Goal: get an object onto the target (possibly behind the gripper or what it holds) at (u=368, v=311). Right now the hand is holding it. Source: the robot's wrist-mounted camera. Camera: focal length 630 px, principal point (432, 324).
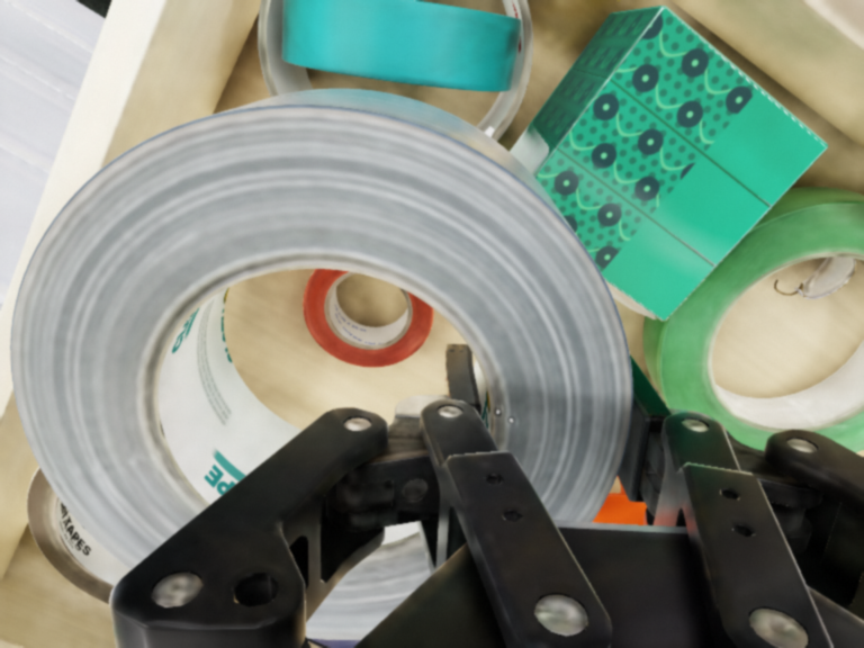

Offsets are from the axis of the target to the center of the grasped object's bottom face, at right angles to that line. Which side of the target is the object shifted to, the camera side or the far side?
The camera side, 21.3 mm.
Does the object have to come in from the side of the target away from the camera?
No
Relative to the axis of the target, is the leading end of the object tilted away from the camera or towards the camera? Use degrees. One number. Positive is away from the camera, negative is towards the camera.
1
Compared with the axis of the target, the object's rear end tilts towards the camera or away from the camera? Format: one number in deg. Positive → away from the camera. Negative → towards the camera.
-1
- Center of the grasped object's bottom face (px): (352, 335)
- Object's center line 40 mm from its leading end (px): (330, 406)
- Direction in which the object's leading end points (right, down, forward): [0.02, -0.41, 0.91]
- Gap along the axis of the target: 64.6 mm
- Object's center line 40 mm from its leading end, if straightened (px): (327, 409)
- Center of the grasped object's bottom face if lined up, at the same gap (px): (342, 395)
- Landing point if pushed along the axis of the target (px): (376, 262)
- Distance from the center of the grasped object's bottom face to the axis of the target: 21.5 mm
